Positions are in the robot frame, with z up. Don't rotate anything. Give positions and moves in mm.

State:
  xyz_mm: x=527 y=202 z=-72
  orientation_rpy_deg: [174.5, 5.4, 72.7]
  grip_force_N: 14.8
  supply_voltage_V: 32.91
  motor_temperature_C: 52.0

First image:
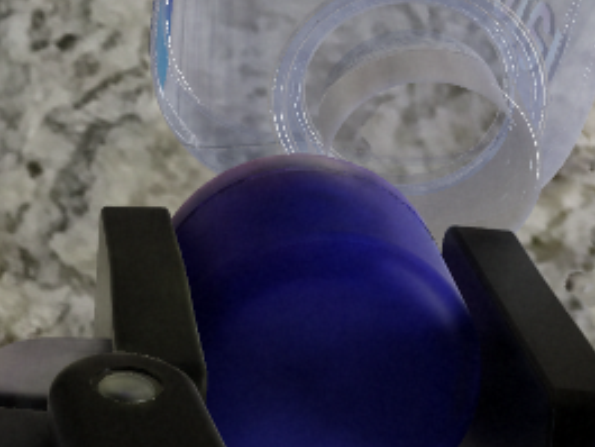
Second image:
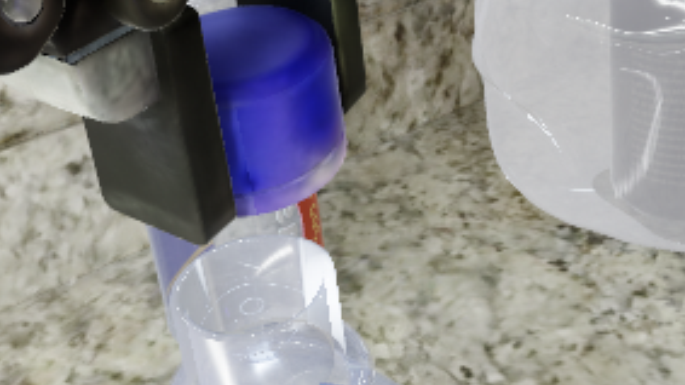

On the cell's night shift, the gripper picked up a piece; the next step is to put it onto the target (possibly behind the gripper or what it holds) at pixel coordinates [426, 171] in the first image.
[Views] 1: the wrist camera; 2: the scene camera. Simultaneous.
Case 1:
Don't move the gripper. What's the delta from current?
x=0 y=0 z=0
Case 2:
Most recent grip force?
14.8 N
